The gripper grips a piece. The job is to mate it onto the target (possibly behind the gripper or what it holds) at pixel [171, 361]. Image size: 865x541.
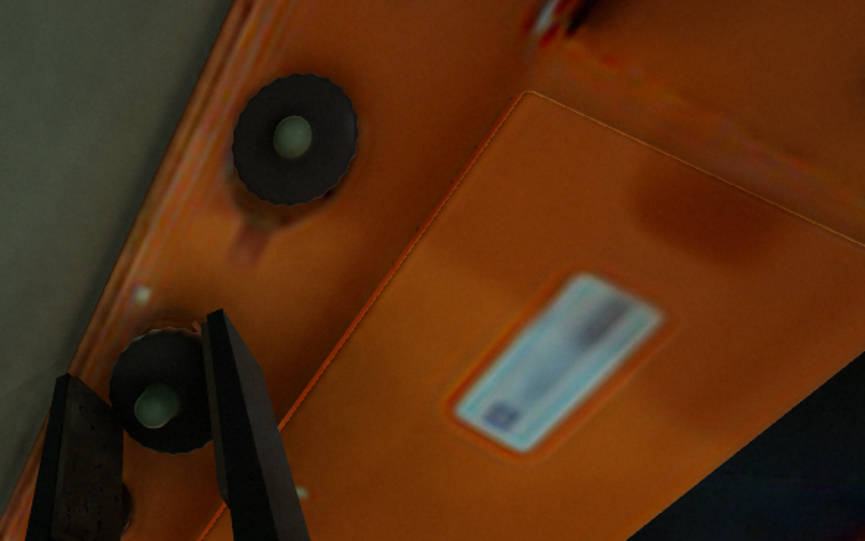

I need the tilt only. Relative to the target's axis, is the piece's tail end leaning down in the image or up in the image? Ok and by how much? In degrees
Up, 3.2°

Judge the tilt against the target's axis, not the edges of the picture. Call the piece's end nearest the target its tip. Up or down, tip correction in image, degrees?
Up 3.2°

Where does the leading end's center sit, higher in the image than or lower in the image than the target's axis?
Higher

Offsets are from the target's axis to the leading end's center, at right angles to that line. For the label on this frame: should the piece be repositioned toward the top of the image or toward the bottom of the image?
Bottom

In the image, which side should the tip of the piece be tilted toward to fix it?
Left

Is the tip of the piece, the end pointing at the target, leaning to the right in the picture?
Yes
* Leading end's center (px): x=175, y=387
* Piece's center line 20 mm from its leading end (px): x=154, y=408
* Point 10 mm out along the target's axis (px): x=164, y=369
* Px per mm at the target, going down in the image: 2.7
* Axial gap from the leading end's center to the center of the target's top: 33.2 mm
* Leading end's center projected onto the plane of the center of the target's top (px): x=196, y=356
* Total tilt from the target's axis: 4.0°
